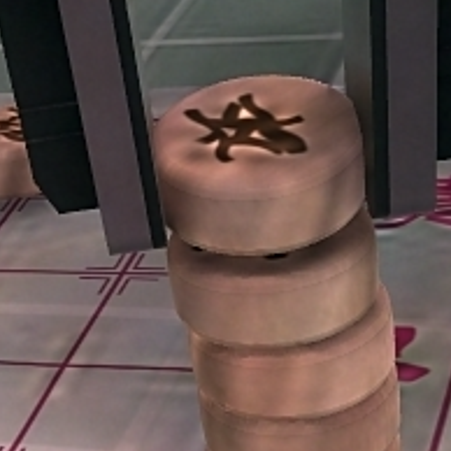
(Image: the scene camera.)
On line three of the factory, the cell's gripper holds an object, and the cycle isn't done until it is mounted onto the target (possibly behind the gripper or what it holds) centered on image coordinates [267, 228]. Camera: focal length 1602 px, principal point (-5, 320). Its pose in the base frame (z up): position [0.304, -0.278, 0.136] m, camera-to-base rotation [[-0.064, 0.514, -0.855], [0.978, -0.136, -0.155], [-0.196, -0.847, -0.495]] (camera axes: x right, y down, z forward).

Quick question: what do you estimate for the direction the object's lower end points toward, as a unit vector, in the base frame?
[-0.13, -0.02, -0.99]
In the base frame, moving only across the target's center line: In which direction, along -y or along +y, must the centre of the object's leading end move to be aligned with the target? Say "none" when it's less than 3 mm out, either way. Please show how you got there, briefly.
Move right ≈ 0.3 mm, along [0.02, 1.00, 0.00]
Move to the far side ≈ 0.2 mm, along [-1.00, 0.02, 0.00]
y: 0.3 × 1.0 + 0.2 × 0.02 = 0.3 mm
So: none
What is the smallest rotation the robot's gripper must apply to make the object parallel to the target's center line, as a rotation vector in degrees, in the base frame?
[1, -8, 0]
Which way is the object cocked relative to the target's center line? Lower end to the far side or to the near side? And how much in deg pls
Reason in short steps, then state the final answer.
If it were straight, the object would be seen about 63° from end-on
It's seen about 55° from end-on
Its top leans 63 - 55 = 8° to the near side, so its lower end points to the far side
So: far side, 8 degrees
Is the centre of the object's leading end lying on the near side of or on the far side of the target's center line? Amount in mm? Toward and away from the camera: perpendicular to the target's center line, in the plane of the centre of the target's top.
near side, 0.2 mm
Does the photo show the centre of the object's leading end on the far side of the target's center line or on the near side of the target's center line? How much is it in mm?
near side, 0.2 mm
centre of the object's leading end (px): (261, 197)
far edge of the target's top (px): (261, 182)
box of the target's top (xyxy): [165, 181, 372, 281]
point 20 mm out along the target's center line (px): (248, 75)
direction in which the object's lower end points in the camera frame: [0.18, 0.77, 0.61]
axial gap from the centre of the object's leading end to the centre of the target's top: 4.4 mm
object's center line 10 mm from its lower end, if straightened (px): (251, 121)
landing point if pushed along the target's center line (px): (265, 229)
